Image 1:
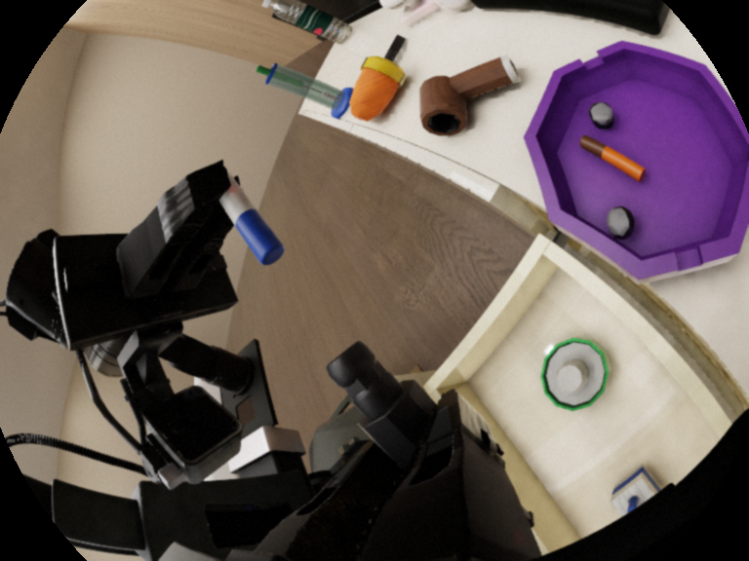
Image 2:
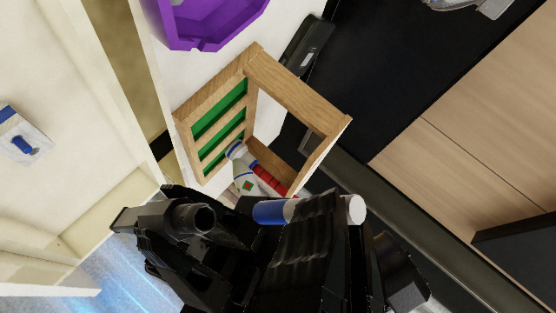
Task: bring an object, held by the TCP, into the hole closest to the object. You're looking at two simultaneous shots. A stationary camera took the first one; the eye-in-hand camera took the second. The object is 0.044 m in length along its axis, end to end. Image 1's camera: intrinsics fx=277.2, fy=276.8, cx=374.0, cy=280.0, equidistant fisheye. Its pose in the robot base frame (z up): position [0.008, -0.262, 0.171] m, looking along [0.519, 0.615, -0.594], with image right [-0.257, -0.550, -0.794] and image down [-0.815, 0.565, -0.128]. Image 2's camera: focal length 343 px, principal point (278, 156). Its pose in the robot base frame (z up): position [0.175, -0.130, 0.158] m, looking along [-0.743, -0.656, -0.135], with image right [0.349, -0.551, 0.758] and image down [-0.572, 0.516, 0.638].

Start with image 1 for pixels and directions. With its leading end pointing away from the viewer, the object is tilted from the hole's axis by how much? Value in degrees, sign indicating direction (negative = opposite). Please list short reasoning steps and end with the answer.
Leading end at (273, 256)
30 mm back along its center line: (230, 194)
If it were straight, that would be at (229, 193)
The difference has a component of 1.2 px away from the viewer
At about 1.76 px/mm, that's 1.2 / 1.76 = 0.7 mm
Its back end leans asin(0.7 / 30) = 1° that way, so its leading end points toward the viewer
Answer: -1
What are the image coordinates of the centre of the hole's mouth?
(342, 353)
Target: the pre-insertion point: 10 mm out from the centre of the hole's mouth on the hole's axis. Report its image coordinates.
(320, 326)
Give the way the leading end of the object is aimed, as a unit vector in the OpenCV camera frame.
[0.65, 0.75, -0.14]
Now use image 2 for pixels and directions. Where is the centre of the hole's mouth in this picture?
(205, 218)
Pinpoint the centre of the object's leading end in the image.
(260, 212)
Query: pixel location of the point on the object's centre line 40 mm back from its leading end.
(346, 209)
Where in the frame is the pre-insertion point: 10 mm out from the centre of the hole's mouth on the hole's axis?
(218, 218)
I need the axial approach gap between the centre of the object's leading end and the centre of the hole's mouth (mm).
34.9 mm
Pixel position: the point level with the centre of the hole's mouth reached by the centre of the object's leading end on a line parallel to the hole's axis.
(209, 214)
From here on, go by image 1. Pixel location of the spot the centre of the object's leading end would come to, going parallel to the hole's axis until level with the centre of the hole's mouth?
(346, 349)
